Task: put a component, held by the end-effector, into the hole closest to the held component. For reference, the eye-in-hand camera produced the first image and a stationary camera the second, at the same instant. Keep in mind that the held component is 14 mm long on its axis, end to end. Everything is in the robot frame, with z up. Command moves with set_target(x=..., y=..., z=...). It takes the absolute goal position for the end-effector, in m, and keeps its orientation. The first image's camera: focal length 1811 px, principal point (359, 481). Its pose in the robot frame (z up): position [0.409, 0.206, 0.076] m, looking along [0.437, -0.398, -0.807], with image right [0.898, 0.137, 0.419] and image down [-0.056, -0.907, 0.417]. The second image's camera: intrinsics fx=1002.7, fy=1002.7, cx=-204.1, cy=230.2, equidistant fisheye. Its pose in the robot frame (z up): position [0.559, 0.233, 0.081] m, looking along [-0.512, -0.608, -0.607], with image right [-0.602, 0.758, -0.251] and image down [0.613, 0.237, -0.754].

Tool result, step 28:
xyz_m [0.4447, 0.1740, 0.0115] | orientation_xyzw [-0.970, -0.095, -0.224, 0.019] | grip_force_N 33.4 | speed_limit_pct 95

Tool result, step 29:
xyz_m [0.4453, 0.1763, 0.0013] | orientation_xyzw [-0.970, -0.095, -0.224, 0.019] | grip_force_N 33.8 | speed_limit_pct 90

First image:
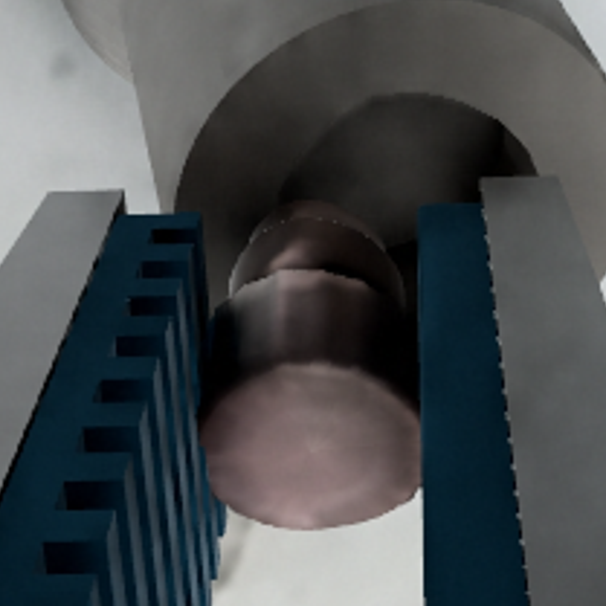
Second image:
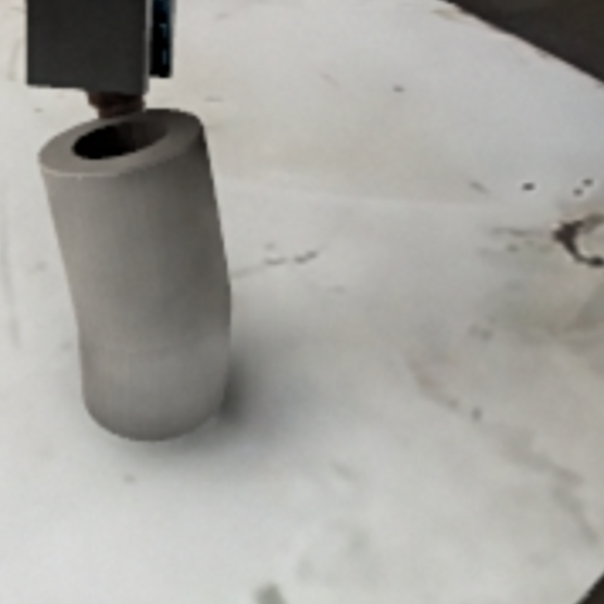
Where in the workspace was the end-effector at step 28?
[0.4447, 0.1740, 0.0115]
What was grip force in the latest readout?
33.8 N
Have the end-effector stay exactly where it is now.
set_target(x=0.4453, y=0.1763, z=0.0013)
